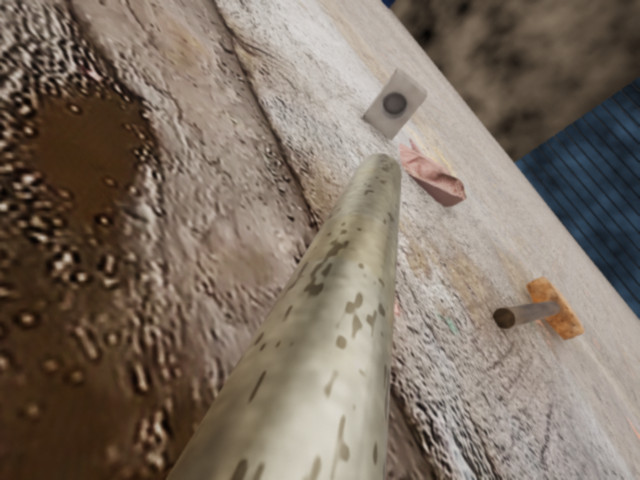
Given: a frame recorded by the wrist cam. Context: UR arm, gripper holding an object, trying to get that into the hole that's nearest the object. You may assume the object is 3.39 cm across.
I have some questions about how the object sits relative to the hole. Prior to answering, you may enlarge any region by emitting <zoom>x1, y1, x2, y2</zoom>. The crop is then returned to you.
<zoom>210, 40, 470, 300</zoom>
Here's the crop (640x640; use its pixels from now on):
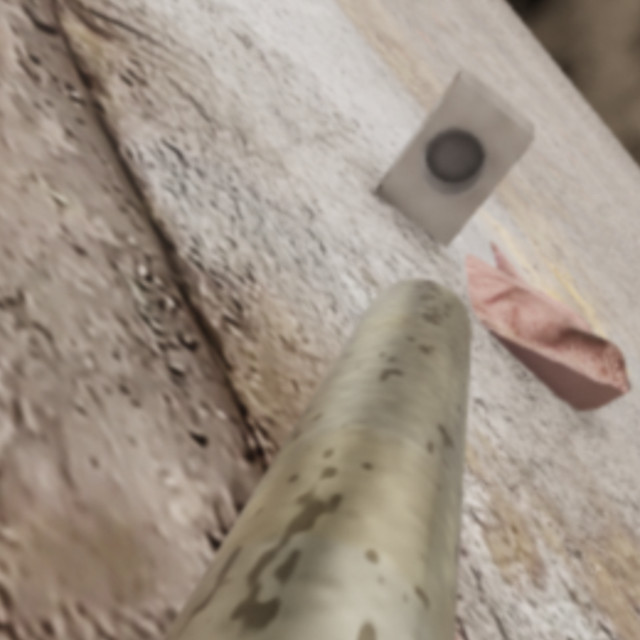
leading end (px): (415, 334)
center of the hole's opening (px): (452, 162)
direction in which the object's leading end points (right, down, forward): [0.23, -0.40, 0.89]
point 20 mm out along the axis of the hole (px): (451, 170)
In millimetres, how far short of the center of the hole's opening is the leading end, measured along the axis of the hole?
Can't tell exactly from nearly end-on: probably 242 to 294 mm. A look from the side would help.
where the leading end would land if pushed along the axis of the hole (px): (453, 161)
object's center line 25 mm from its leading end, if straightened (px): (407, 368)
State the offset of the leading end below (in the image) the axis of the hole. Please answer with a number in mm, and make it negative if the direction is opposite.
-0.6
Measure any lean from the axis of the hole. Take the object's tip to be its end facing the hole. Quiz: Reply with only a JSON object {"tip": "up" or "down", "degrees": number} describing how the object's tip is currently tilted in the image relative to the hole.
{"tip": "down", "degrees": 9}
